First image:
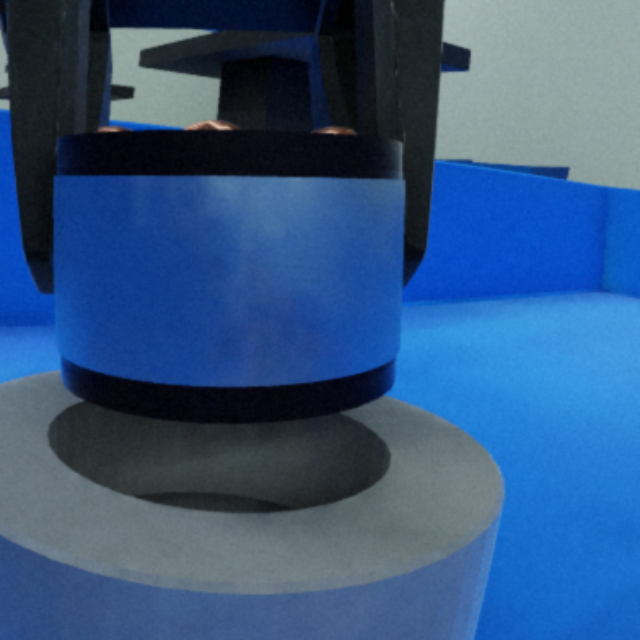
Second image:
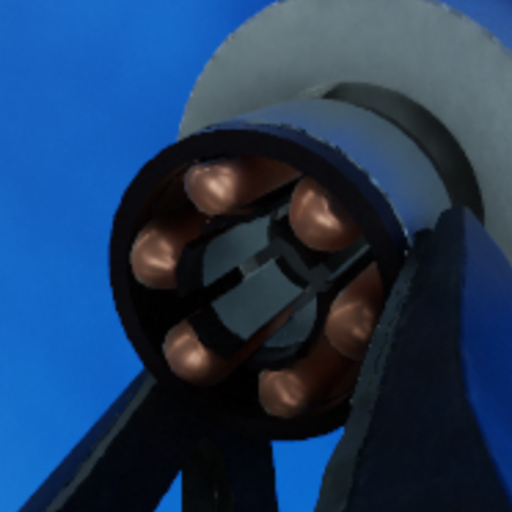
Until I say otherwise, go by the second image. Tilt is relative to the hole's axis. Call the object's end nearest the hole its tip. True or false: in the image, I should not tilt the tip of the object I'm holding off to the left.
True
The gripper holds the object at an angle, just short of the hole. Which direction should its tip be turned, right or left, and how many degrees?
Right, 4.2 degrees
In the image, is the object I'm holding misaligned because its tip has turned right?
No
